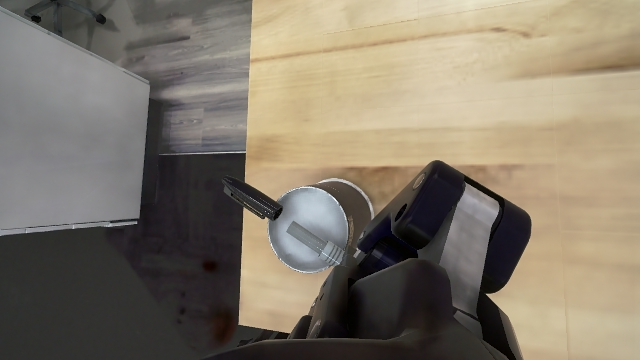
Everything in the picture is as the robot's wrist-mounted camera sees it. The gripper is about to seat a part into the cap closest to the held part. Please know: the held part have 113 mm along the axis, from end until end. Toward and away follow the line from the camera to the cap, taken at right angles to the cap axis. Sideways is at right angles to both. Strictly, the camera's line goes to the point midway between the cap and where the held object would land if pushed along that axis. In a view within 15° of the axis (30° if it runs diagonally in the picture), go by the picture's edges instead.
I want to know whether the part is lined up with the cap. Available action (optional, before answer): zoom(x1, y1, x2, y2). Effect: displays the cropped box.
zoom(230, 180, 340, 290)
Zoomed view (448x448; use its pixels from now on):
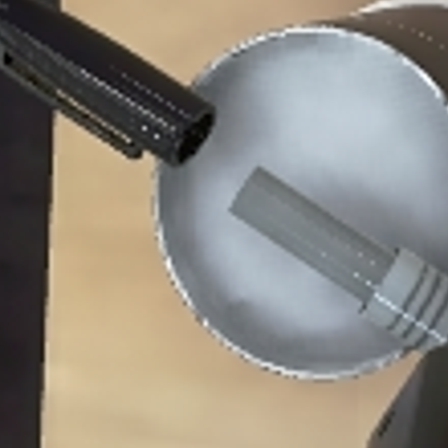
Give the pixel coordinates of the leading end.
[243, 188]
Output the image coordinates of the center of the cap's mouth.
[195, 137]
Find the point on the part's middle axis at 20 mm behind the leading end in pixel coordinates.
[346, 256]
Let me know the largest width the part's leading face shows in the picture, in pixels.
56
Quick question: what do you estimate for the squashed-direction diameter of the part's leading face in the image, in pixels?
5
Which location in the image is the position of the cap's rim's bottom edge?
[177, 162]
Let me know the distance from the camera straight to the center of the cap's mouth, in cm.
17.0 cm
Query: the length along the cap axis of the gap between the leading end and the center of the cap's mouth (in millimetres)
13.8
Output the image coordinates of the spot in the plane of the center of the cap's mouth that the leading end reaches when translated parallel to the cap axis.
[177, 143]
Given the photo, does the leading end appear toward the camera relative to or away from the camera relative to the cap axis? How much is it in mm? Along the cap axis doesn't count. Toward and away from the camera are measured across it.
Unclear from this view: somewhere between 12.0 mm toward and 3.0 mm toward. I'd look again from closer, or from another side.
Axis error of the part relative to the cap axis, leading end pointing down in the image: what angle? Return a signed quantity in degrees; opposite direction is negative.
-0.1
